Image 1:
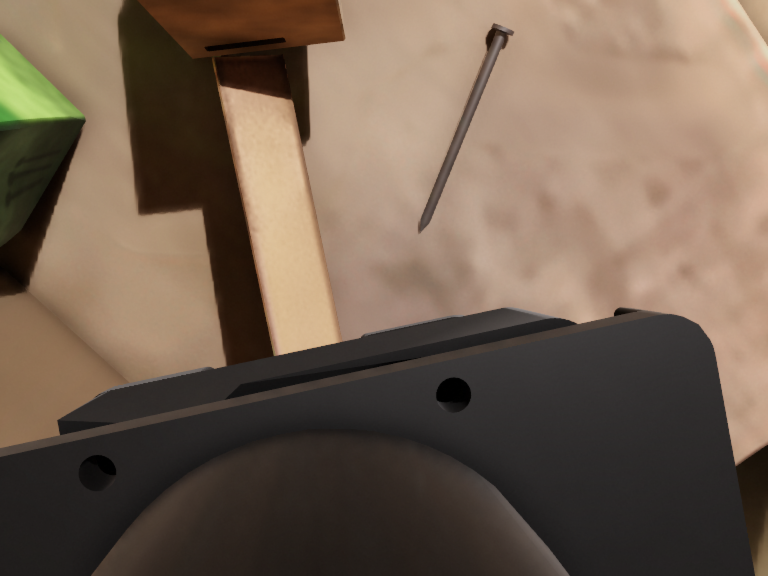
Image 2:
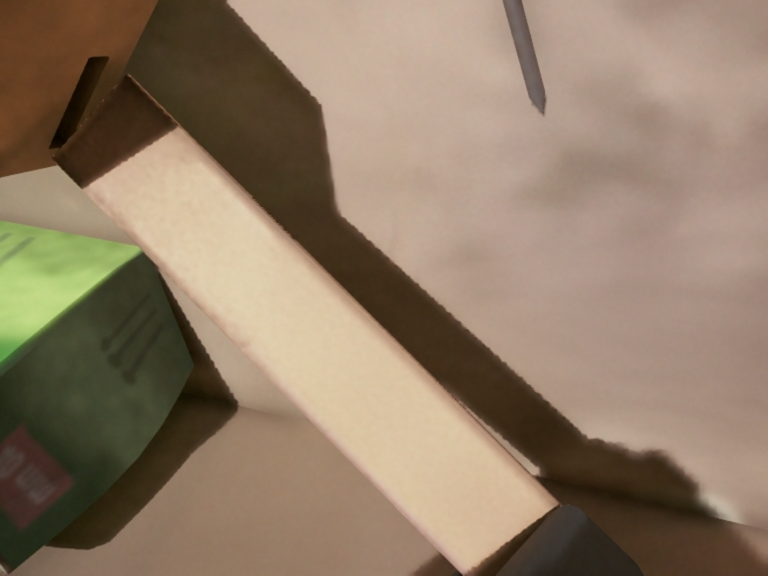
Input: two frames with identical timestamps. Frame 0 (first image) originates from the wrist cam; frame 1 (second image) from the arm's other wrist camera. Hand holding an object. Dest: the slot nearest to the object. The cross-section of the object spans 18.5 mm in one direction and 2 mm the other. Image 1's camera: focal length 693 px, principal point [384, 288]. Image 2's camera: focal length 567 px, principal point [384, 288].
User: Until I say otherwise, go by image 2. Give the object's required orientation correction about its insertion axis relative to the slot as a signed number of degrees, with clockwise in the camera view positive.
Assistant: -29°
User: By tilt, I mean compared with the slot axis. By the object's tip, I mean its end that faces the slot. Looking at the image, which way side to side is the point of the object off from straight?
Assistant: Left
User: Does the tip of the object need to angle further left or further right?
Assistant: Further right
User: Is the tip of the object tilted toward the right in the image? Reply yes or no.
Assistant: no
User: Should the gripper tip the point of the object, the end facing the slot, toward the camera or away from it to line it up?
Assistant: Toward the camera
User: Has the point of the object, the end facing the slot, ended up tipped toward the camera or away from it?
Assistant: Away from it
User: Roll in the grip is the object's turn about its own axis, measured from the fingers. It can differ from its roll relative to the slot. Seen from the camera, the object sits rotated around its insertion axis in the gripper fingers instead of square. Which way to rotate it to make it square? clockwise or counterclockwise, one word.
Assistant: counterclockwise
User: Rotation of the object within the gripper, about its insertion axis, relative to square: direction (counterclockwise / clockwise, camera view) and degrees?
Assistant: clockwise, 24°
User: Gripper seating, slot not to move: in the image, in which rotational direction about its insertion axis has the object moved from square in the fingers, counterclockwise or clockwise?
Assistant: Clockwise
